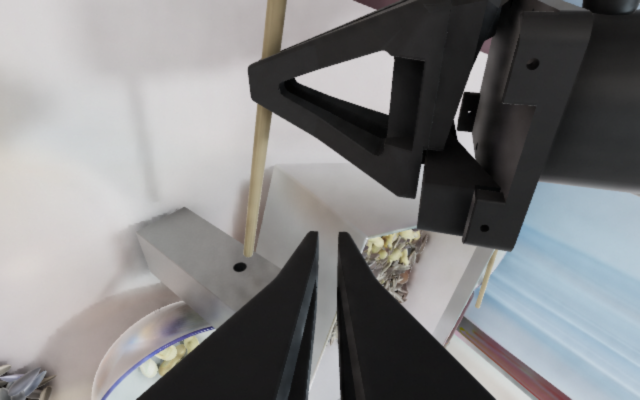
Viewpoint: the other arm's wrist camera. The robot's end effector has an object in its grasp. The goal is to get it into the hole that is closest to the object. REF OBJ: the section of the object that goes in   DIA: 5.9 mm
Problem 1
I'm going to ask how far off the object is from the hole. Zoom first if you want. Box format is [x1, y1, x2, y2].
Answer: [190, 210, 290, 310]
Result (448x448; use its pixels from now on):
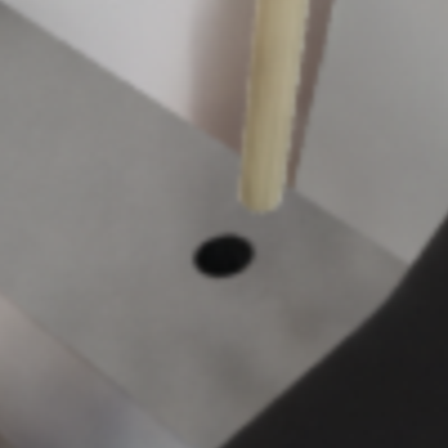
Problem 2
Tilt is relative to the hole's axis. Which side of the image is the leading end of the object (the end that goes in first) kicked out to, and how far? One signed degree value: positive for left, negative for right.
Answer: 10°
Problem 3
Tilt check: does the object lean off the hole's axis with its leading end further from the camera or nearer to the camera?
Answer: Further
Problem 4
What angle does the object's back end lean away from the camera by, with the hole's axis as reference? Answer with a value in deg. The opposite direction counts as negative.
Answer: -4
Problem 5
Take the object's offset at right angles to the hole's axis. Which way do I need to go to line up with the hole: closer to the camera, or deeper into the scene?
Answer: Deeper into the scene.
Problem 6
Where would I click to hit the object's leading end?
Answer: (259, 202)
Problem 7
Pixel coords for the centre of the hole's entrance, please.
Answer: (223, 255)
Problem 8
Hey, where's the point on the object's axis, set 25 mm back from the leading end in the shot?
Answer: (275, 57)
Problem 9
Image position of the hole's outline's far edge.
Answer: (221, 237)
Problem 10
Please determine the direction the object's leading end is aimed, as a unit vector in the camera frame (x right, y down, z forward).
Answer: [-0.19, 0.79, 0.58]
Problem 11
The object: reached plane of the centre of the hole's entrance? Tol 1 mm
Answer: No
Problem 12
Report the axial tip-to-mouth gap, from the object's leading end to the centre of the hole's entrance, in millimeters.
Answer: 11.6 mm
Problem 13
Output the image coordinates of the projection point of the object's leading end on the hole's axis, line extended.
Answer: (213, 192)
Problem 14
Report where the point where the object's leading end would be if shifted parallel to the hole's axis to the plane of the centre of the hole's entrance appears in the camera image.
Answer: (269, 265)
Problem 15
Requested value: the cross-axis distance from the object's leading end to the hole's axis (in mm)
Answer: 6.6 mm
